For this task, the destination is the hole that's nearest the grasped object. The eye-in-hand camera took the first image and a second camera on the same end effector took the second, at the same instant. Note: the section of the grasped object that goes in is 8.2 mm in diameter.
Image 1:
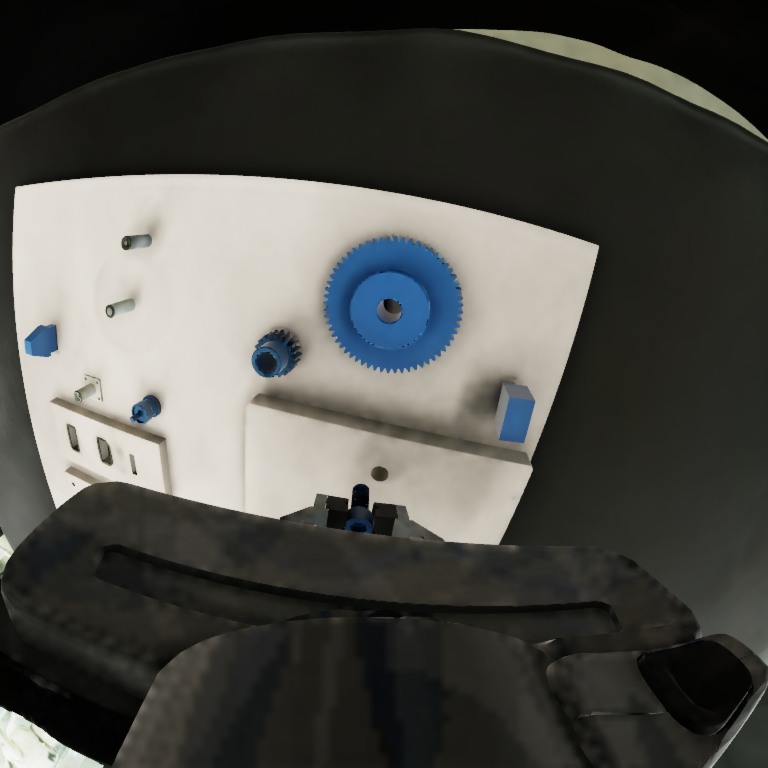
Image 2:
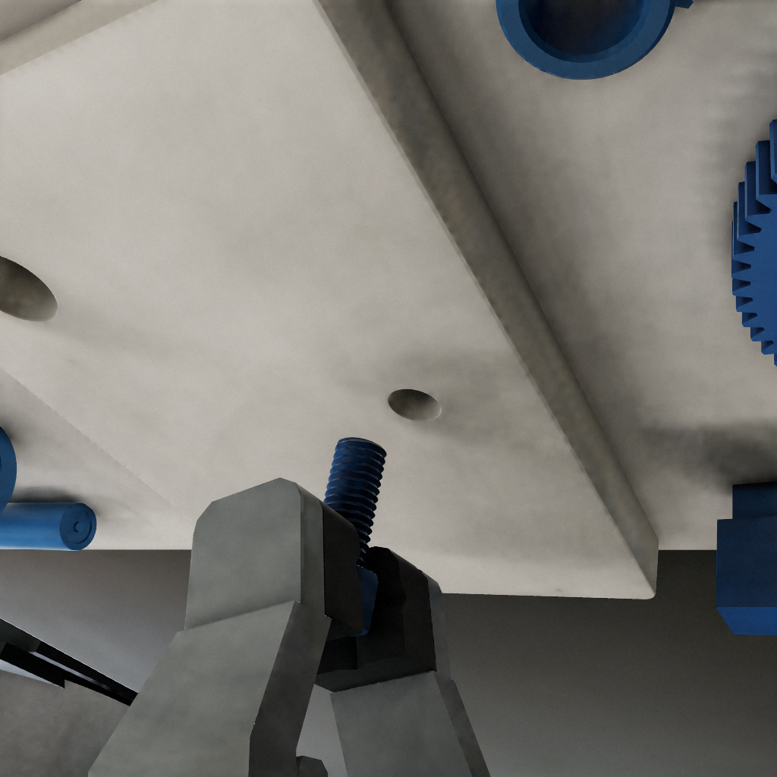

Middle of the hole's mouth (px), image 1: [379, 474]
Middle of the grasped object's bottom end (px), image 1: [360, 489]
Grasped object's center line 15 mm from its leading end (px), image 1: [359, 509]
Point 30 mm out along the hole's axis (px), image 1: [370, 510]
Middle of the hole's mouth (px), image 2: [414, 406]
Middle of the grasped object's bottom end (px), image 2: [361, 447]
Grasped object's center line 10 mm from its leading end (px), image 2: [349, 506]
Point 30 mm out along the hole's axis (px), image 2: [370, 566]
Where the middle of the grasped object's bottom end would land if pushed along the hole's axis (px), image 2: [381, 383]
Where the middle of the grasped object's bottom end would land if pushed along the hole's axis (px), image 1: [365, 475]

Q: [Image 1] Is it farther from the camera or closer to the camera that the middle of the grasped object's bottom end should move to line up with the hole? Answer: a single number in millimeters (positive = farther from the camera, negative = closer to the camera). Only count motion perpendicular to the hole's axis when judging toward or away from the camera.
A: -3.1

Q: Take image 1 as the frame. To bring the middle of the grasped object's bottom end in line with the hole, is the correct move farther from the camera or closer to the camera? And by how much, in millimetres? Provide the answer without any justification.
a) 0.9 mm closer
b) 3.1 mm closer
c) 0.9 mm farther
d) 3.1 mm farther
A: b

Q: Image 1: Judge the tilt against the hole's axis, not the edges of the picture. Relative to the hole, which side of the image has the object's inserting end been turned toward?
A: Left
